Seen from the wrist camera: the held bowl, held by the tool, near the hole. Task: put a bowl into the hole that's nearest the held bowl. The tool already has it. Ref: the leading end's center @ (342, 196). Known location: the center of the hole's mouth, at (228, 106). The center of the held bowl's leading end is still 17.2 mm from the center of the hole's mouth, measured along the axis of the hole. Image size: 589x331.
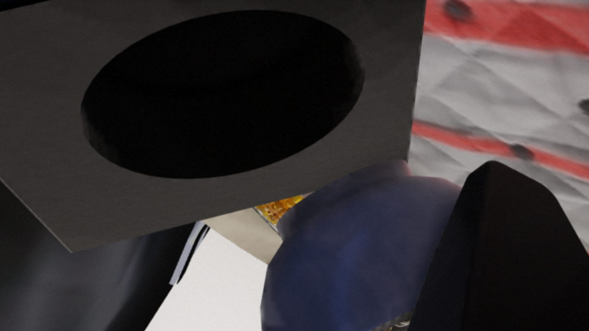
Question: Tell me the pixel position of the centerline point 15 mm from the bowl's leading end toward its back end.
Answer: (390, 291)
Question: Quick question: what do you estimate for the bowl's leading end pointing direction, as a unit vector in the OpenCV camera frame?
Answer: [-0.44, -0.88, 0.20]
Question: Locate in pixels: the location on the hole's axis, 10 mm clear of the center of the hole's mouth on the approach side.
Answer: (242, 165)
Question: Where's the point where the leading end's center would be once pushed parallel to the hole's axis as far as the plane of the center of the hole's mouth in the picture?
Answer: (312, 96)
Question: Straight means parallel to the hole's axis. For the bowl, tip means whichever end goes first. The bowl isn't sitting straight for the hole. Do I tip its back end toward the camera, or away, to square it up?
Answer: Toward
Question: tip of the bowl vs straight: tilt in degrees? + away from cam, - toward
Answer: -11°
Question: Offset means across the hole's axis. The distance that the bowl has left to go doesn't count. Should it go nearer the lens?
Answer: Yes
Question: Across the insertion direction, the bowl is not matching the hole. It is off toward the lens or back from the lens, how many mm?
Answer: Back from the lens, 3.3 mm.
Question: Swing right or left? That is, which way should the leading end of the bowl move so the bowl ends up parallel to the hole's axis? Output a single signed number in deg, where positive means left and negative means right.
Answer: -11
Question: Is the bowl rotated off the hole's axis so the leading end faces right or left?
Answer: Left
